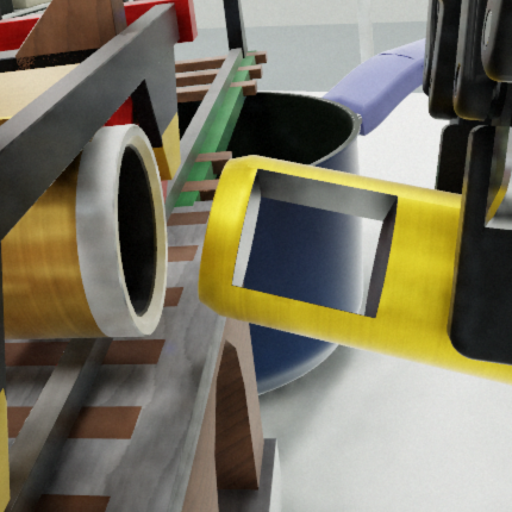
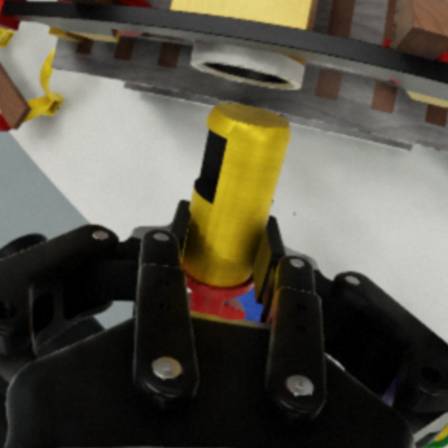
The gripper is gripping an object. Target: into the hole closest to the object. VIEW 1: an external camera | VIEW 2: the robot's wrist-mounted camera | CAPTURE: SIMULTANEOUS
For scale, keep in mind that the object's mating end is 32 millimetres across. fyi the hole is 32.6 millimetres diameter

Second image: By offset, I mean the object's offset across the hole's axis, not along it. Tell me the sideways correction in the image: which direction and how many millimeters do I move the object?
Left, 5.5 mm
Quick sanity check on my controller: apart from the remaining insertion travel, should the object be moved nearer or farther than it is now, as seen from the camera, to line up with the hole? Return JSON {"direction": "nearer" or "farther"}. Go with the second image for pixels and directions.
{"direction": "nearer"}
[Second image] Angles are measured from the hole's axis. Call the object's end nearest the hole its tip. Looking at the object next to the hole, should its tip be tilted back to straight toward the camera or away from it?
Its tip should be tilted back away from the camera.
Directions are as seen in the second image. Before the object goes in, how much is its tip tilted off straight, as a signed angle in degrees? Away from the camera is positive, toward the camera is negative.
-15°
